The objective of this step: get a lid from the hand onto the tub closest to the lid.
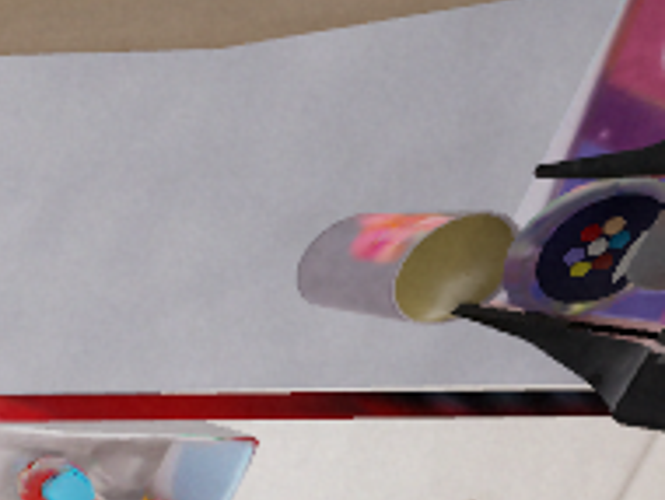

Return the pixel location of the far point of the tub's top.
[494, 272]

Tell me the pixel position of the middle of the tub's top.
[457, 269]

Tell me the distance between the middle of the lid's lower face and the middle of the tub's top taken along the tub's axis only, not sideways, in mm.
28.1 mm

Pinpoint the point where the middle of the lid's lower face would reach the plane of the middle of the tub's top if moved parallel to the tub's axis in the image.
[495, 244]

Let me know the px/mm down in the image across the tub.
3.0

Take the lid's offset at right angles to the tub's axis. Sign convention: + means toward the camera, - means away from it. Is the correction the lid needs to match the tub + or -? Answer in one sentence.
The correction is +.

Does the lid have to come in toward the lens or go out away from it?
in

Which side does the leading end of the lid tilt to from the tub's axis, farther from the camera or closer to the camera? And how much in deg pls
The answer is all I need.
Farther, 2°

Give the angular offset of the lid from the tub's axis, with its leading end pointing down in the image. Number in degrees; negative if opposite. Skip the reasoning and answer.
0

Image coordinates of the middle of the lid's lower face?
[584, 248]
